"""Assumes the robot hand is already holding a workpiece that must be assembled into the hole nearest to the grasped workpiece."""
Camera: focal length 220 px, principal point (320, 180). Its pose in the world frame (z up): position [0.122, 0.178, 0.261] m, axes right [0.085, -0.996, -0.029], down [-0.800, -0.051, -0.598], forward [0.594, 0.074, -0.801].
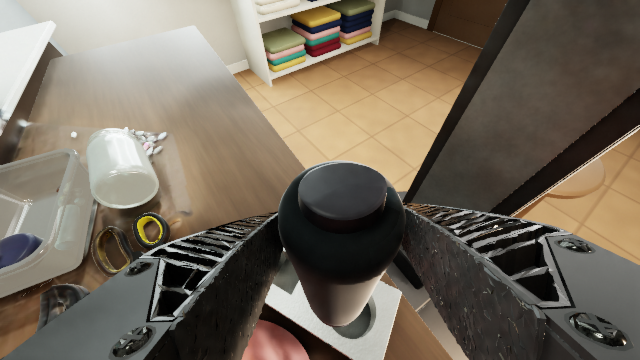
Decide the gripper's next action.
Swing the workpiece's top 7 deg down in the image, pivoting on its bottom. Shift the workpiece 13 mm right and 3 mm down in the image. Then slide it straight in.

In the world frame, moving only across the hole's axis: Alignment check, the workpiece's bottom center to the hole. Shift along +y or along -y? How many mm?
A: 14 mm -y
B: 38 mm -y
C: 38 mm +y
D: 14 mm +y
A

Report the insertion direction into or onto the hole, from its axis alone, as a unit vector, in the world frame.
[0.00, 0.00, -1.00]

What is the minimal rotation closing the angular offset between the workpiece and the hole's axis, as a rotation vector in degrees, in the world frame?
[1, -7, 0]

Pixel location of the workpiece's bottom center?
(335, 299)

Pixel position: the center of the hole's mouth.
(350, 308)

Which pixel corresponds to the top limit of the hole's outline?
(348, 281)

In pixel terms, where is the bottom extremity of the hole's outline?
(353, 339)

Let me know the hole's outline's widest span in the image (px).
58

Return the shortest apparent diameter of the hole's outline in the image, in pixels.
50

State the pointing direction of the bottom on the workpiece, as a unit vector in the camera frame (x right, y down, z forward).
[0.04, 0.69, 0.73]

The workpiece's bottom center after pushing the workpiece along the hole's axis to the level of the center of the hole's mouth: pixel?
(335, 304)
